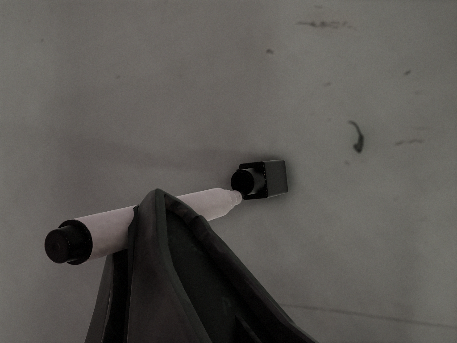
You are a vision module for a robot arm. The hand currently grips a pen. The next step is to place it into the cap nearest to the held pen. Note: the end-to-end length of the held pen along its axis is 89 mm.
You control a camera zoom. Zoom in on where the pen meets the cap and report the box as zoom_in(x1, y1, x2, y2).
zoom_in(200, 150, 300, 250)
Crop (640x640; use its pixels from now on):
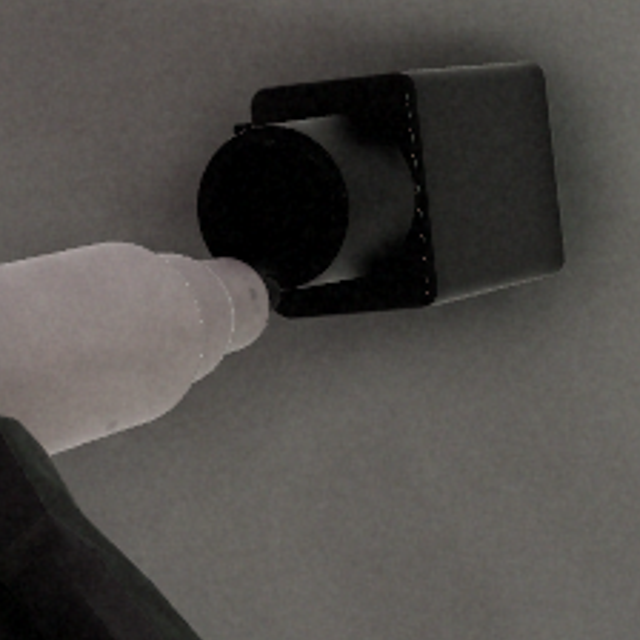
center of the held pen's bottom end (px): (267, 292)
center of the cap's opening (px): (270, 208)
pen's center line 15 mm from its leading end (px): (148, 325)
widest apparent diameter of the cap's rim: 135 px
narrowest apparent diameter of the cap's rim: 122 px
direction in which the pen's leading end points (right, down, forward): [0.42, -0.07, 0.90]
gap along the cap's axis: 3.0 mm
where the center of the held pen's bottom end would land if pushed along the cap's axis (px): (289, 287)
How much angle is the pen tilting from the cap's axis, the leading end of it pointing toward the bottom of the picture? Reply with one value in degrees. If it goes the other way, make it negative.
-1
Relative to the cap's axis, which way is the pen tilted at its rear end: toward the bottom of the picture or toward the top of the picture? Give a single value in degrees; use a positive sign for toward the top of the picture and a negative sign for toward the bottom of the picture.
-1
